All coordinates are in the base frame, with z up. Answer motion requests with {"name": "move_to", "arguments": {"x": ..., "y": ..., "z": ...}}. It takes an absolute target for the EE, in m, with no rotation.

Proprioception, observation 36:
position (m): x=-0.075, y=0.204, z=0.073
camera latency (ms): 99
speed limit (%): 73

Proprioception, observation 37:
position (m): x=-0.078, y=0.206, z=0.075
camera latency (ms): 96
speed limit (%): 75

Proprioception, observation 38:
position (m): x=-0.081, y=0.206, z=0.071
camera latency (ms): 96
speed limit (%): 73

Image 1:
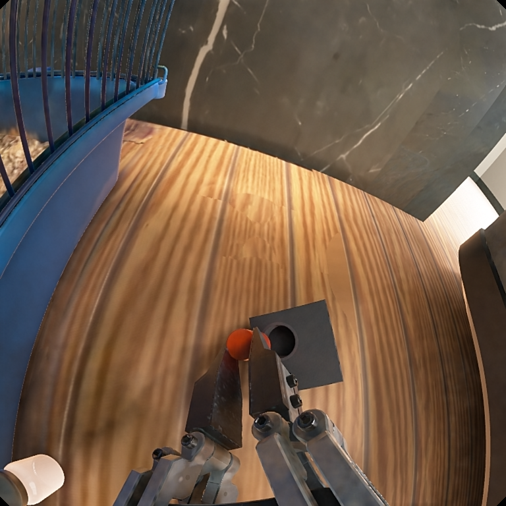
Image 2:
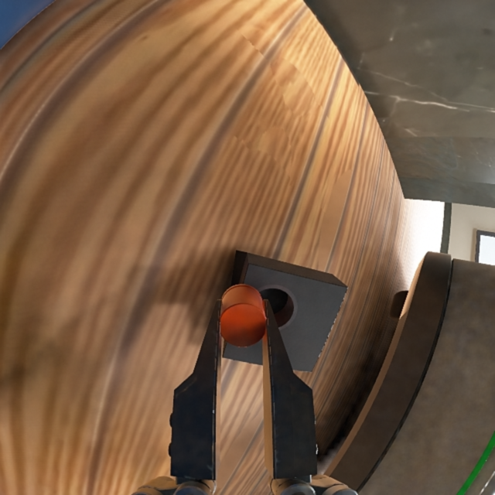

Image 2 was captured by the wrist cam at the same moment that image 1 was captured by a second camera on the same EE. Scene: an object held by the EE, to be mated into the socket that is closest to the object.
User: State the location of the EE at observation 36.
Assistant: x=-0.075, y=0.204, z=0.073
